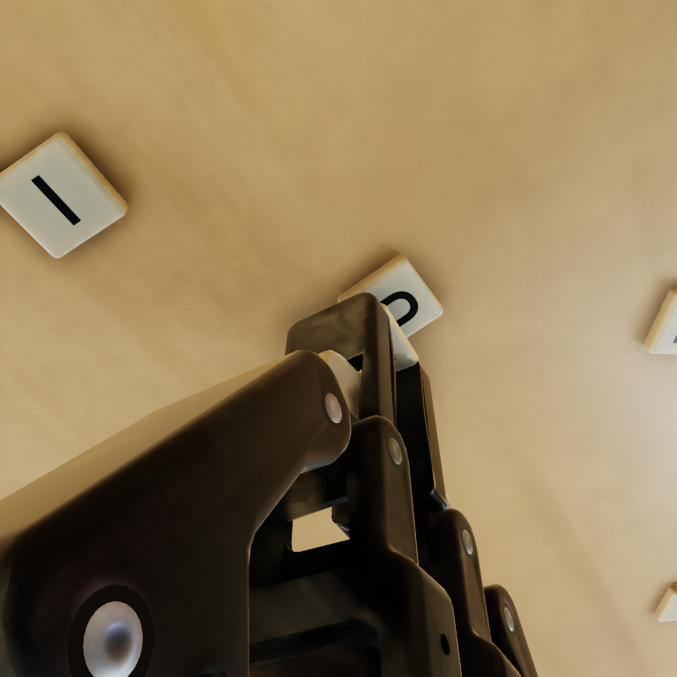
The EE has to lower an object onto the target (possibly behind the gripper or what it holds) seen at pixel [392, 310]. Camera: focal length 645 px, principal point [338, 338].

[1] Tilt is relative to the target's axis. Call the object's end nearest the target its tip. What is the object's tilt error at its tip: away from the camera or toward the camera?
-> The tip is off by 3° toward the camera.
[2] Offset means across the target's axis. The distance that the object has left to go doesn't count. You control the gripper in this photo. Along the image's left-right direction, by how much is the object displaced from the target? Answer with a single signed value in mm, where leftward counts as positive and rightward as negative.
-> +8.6 mm
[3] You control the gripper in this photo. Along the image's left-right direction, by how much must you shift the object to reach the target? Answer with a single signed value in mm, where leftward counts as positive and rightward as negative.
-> -8.6 mm
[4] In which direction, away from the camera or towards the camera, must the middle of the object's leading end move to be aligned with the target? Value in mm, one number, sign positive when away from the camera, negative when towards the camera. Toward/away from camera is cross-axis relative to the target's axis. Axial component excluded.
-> -0.9
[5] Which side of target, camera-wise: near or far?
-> Far.
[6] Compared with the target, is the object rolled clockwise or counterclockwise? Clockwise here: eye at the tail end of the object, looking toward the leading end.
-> clockwise
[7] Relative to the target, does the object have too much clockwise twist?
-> Yes.
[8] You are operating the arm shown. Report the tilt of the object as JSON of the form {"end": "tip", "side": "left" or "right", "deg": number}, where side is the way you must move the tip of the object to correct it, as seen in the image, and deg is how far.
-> {"end": "tip", "side": "left", "deg": 14}
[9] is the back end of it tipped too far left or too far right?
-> left
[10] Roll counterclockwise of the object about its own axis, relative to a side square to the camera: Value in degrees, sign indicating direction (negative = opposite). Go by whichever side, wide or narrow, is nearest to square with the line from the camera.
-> 30
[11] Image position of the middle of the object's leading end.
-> [364, 343]
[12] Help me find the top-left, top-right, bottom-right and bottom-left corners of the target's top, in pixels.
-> [336, 306], [405, 258], [446, 314], [380, 357]
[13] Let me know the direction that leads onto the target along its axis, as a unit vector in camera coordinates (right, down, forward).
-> [-0.15, -0.56, 0.82]
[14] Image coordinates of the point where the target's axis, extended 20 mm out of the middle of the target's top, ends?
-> [413, 360]
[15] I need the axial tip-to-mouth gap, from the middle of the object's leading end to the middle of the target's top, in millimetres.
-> 7.2 mm
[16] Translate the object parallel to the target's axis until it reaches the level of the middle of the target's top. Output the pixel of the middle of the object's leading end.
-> [359, 325]
